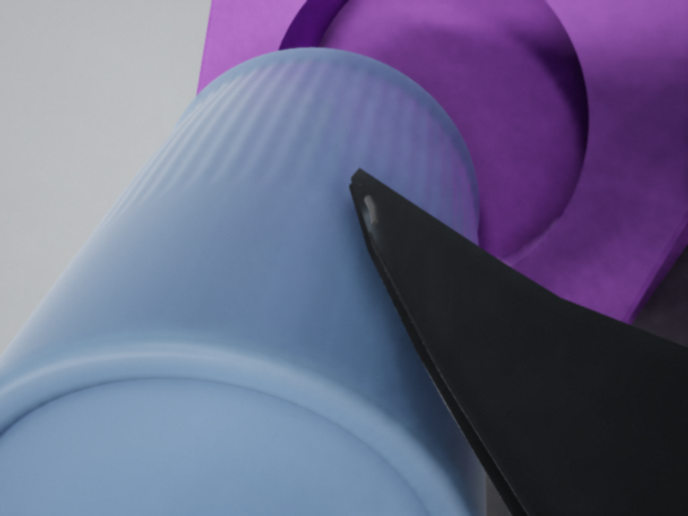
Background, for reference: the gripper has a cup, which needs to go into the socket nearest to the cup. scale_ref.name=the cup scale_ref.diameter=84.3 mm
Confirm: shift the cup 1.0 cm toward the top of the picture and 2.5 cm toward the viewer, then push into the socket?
No. Tilt the cup's rear end 14 degrees toward the top of the picture and 19 degrees away from the viewer, pivoting on its leading end. Then make that move, and push it straight in.
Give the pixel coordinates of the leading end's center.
[316, 215]
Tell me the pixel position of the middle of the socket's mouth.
[407, 132]
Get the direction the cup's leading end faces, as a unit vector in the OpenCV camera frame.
[0.07, -0.41, 0.91]
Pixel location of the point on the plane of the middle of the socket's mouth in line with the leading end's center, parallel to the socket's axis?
[347, 199]
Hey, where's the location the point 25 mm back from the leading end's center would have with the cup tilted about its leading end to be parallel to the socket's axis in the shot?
[263, 241]
